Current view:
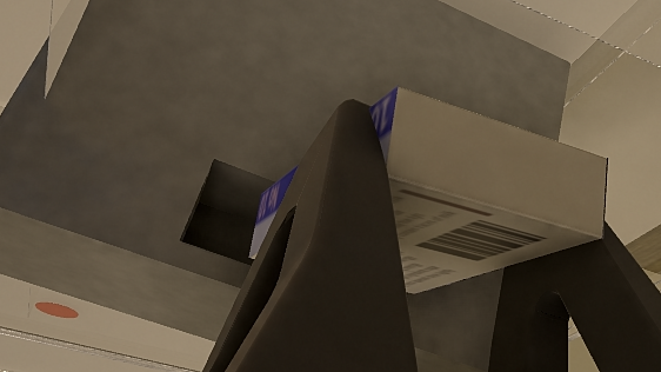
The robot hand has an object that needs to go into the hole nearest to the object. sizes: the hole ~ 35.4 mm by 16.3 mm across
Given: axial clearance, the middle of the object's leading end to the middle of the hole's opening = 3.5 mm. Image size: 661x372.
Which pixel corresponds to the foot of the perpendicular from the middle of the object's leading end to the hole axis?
(303, 227)
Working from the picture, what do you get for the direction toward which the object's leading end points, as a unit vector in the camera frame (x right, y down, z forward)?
[-0.52, 0.23, 0.82]
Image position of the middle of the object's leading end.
(341, 246)
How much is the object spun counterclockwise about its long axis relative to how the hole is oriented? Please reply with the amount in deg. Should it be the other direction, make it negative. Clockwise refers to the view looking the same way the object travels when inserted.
10
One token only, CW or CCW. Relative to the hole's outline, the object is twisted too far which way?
CCW
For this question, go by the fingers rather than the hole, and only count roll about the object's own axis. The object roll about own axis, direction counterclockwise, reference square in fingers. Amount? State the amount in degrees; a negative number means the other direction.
4
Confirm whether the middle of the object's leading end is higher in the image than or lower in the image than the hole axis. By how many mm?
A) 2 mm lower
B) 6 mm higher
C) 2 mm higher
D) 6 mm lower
A
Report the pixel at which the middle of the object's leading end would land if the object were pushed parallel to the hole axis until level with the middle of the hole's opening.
(335, 253)
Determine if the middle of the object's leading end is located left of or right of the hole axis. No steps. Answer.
Right
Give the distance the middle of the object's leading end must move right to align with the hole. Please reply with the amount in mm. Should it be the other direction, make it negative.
-7
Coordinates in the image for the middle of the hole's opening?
(298, 235)
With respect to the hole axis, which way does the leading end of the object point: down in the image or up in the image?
Up
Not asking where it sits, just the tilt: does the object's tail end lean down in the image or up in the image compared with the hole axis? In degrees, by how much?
Down, 10 degrees
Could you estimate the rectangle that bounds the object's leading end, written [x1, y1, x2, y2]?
[248, 193, 423, 294]
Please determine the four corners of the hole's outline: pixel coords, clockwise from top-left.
(213, 158), (402, 230), (381, 310), (179, 240)
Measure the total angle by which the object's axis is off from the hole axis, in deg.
12 degrees
